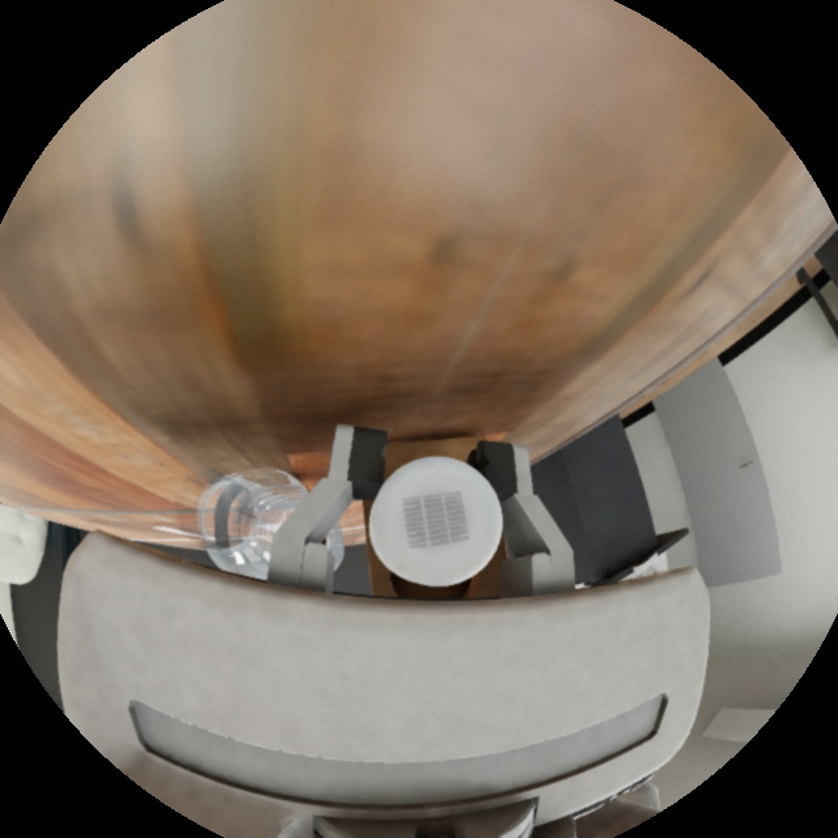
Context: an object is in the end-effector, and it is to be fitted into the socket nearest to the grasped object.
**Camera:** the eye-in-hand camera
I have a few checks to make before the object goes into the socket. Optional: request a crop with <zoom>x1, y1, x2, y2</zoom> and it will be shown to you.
<zoom>280, 400, 540, 660</zoom>
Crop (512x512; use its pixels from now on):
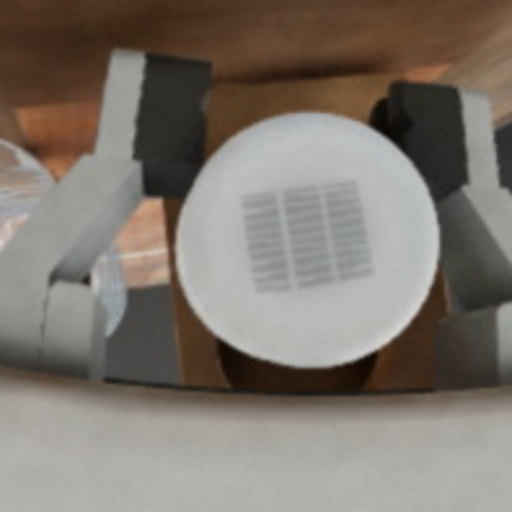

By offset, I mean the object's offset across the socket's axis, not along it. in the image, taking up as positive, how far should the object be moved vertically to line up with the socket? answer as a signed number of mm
-17.3 mm

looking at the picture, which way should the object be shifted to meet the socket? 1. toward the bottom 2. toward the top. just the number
1

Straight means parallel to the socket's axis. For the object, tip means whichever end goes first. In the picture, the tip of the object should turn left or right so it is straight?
right

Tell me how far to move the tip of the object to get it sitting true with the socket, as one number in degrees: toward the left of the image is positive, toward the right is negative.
-4°

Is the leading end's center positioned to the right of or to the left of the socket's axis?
left

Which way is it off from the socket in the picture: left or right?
Left

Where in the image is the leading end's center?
(289, 249)

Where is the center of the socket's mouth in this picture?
(307, 345)

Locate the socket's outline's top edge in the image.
(306, 259)

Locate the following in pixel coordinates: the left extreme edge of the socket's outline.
(216, 345)

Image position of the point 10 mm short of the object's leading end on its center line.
(303, 242)

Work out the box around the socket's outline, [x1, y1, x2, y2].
[217, 259, 393, 429]

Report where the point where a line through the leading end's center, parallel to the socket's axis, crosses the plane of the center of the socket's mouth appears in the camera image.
(268, 261)
